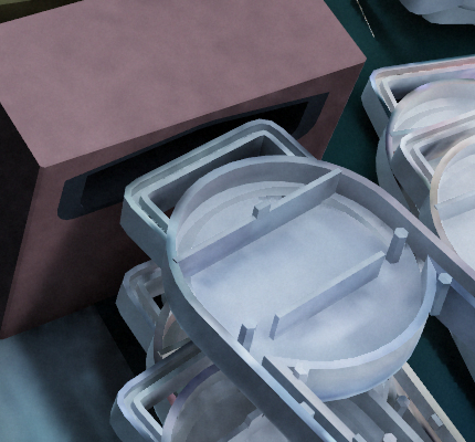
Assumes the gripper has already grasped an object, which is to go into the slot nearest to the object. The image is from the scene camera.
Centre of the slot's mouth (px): (197, 151)
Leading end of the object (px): (189, 165)
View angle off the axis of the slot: 64°
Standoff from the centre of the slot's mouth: 5 mm
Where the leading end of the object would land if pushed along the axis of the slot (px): (179, 149)
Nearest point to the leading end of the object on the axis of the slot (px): (207, 166)
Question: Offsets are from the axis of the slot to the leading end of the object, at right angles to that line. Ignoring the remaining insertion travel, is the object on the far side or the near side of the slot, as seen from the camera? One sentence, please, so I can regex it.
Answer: It is on the near side.
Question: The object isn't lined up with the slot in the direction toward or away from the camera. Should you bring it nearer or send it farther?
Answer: Farther
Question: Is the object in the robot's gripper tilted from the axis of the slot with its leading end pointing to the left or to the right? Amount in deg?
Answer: Left, 11°
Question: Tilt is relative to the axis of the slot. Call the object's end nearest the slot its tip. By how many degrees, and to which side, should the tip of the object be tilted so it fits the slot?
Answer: 11° to the right
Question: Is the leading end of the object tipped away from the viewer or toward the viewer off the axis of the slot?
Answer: Away
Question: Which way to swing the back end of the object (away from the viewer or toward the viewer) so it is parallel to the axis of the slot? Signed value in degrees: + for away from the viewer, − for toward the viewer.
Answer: 2
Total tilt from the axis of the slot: 11°
